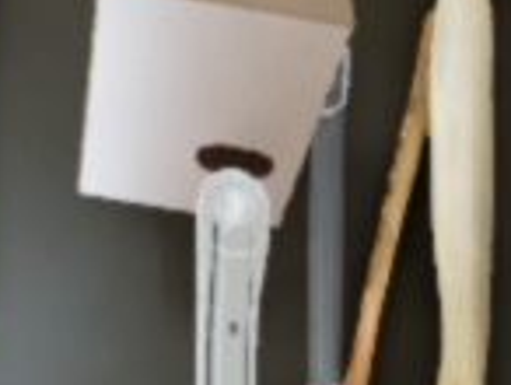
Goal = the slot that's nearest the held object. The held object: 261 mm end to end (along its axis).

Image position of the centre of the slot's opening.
(234, 161)
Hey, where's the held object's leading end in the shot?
(232, 174)
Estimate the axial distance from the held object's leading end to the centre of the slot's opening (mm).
5.8
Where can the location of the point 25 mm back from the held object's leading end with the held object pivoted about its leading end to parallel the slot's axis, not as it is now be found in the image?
(231, 219)
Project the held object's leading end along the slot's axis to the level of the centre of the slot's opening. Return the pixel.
(233, 164)
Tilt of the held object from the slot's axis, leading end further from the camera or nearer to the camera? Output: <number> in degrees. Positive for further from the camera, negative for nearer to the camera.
-13.0
